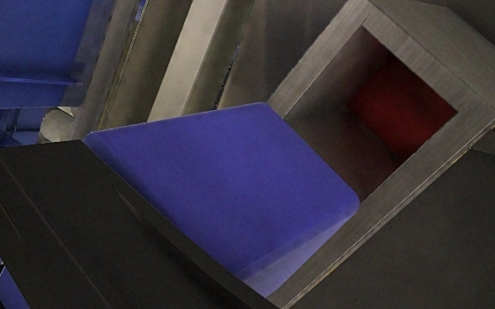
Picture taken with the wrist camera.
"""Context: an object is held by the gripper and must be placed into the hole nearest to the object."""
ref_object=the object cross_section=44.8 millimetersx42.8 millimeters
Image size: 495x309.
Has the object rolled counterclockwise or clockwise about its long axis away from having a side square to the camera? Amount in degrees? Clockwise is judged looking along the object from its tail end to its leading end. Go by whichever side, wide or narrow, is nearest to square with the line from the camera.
21.7° counterclockwise
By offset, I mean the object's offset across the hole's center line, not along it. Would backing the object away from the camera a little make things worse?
Yes
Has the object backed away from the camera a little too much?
Yes
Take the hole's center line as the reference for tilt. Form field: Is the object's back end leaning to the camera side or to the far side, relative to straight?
The back end leans 2.6° to the far side.
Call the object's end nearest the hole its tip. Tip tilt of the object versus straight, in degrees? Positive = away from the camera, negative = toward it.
-2.6°
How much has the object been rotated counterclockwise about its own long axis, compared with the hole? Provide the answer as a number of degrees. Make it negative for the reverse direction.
0.9
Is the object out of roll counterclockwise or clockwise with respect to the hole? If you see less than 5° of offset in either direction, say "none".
none
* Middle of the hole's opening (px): (361, 117)
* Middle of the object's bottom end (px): (265, 199)
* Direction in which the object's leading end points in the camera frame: [0.61, -0.21, 0.76]
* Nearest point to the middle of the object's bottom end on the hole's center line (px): (291, 139)
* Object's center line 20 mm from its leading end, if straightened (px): (232, 215)
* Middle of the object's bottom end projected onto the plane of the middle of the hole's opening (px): (338, 165)
